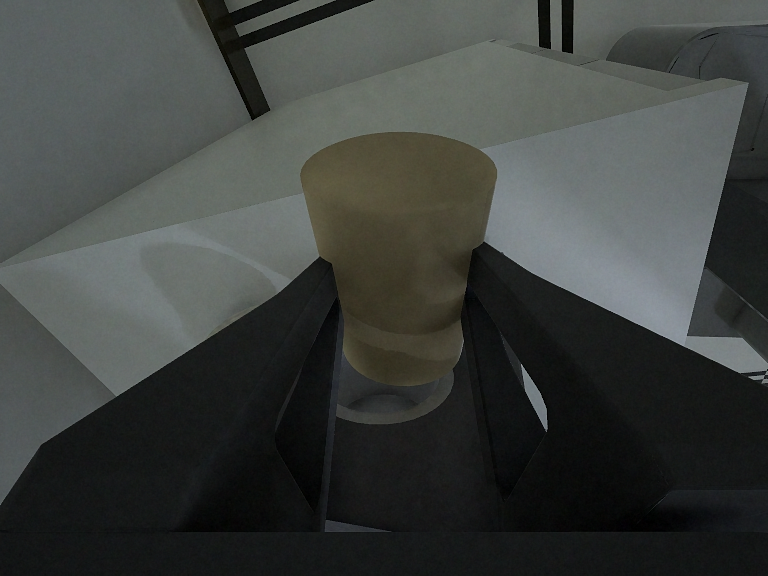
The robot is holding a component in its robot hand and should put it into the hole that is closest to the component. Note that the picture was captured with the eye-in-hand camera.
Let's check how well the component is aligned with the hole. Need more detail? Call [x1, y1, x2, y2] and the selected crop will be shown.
[170, 130, 580, 540]
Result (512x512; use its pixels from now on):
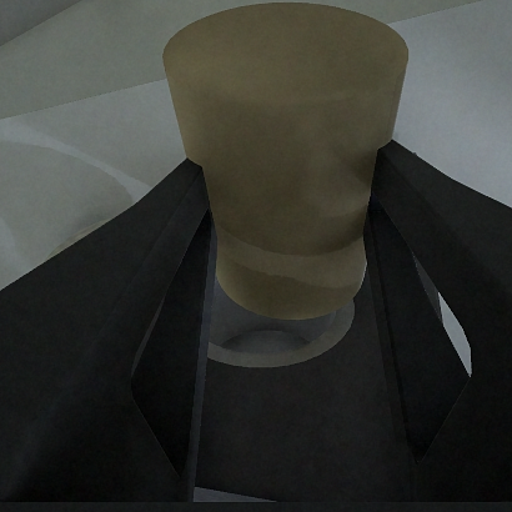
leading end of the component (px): (289, 268)
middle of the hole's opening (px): (260, 302)
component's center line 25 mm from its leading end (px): (288, 213)
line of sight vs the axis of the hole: 42°
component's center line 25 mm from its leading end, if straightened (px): (286, 198)
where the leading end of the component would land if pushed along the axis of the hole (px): (289, 291)

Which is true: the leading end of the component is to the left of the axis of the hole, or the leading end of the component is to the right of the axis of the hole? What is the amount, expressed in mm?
9 mm right

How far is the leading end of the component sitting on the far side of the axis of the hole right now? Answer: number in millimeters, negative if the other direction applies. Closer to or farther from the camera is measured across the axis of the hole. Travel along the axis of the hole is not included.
4

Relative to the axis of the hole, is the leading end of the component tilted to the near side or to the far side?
far side

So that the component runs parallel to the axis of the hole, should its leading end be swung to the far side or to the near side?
near side
